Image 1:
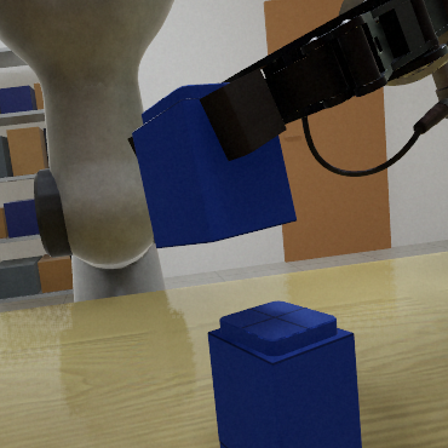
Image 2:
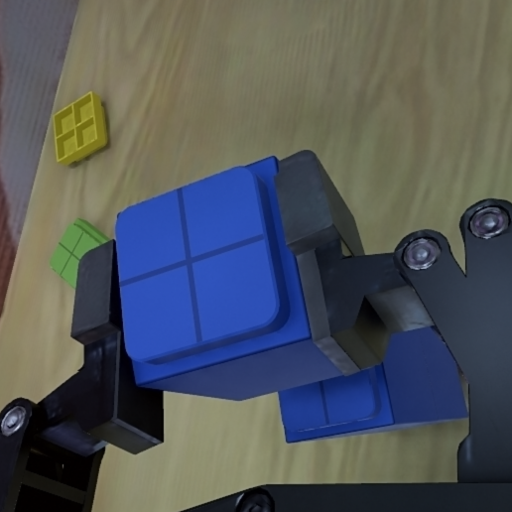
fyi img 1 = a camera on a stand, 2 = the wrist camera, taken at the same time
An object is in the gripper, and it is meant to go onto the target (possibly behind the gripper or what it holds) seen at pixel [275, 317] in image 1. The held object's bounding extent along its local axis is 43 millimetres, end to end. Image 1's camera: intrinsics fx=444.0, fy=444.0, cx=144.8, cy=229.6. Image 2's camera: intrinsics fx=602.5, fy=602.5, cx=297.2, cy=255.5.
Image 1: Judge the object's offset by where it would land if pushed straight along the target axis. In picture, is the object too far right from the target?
No

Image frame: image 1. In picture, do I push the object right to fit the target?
Yes

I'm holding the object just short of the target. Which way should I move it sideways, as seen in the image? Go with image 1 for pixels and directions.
Right.

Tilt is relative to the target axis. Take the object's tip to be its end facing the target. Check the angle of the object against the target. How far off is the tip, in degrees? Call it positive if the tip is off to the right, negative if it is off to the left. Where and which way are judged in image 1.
+7°

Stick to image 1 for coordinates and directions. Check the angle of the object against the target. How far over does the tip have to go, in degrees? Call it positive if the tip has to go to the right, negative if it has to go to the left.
-7°

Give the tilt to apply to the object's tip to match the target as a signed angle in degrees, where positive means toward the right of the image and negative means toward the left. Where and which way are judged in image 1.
-7°

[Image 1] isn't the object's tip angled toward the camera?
yes

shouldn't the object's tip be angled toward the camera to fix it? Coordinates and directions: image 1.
no
